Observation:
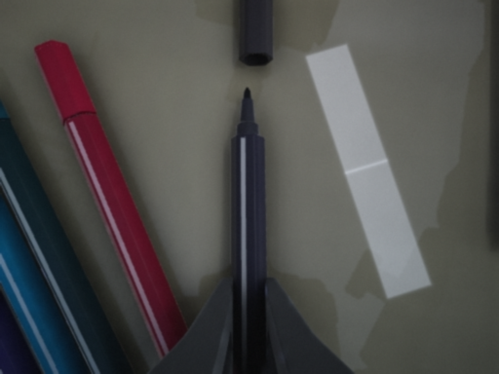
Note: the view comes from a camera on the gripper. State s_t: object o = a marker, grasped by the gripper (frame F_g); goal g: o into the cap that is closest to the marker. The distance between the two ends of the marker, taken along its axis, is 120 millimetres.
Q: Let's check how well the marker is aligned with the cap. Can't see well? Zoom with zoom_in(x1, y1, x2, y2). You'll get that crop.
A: zoom_in(180, 10, 340, 170)
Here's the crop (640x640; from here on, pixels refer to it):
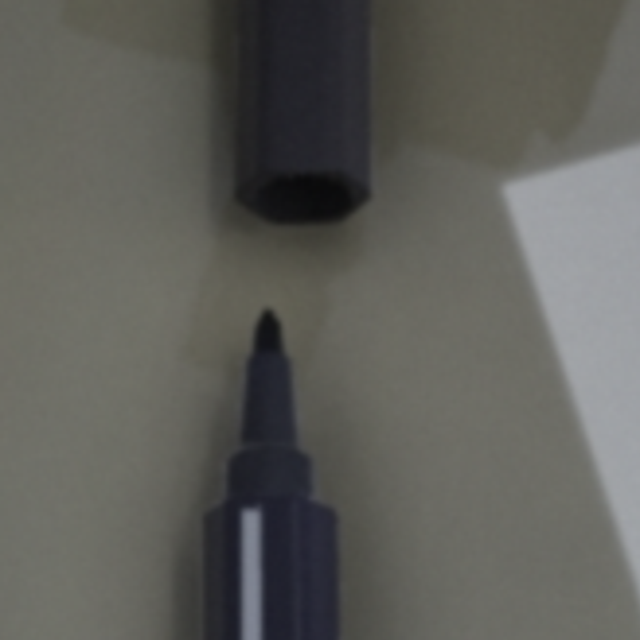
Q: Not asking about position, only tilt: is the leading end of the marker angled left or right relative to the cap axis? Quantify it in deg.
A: 1° left
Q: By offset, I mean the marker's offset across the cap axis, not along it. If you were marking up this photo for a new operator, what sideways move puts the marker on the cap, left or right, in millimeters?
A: Right, 3 mm
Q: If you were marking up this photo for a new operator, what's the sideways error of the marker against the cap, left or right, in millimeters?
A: Left, 3 mm
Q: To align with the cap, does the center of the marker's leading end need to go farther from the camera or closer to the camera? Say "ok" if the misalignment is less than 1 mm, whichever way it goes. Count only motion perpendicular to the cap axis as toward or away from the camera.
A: ok
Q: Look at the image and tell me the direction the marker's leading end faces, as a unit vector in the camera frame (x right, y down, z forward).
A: [-0.01, -0.99, 0.16]
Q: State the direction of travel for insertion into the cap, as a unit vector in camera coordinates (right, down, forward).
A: [0.00, -1.00, 0.10]
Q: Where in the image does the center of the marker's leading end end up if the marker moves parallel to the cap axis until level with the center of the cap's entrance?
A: (268, 197)
